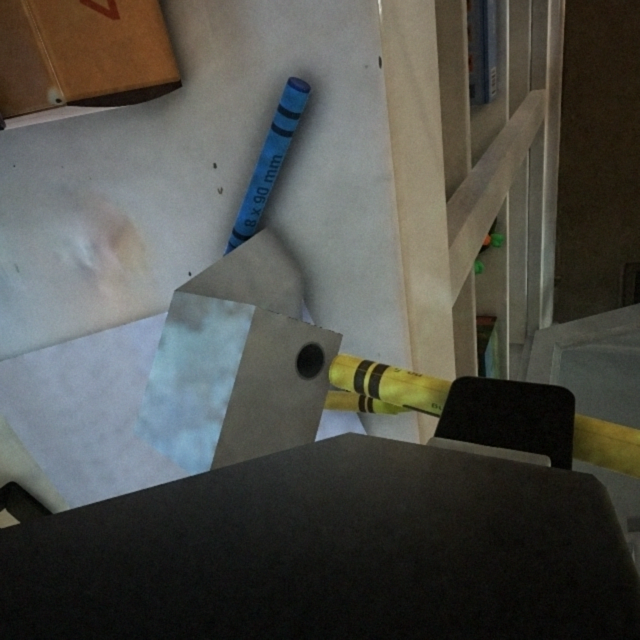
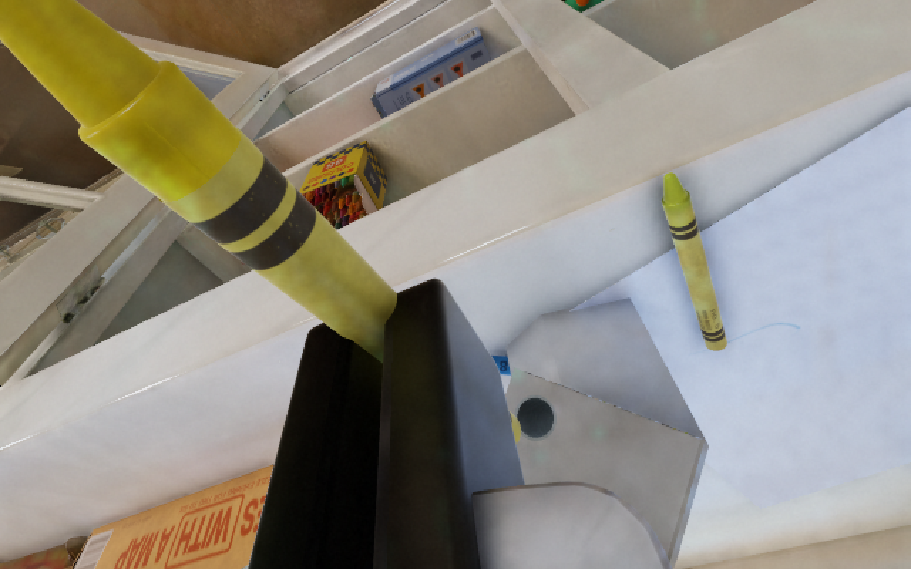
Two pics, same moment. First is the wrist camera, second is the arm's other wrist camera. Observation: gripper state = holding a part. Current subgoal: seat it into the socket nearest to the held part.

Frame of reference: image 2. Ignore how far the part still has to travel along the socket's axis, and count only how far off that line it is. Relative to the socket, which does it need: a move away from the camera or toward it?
toward

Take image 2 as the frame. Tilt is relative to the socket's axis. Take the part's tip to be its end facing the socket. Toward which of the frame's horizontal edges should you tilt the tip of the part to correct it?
Toward the top edge

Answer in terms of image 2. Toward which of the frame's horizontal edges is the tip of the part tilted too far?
Toward the bottom edge

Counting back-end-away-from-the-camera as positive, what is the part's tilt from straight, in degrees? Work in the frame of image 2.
-3 degrees

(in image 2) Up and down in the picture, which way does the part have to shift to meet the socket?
Up
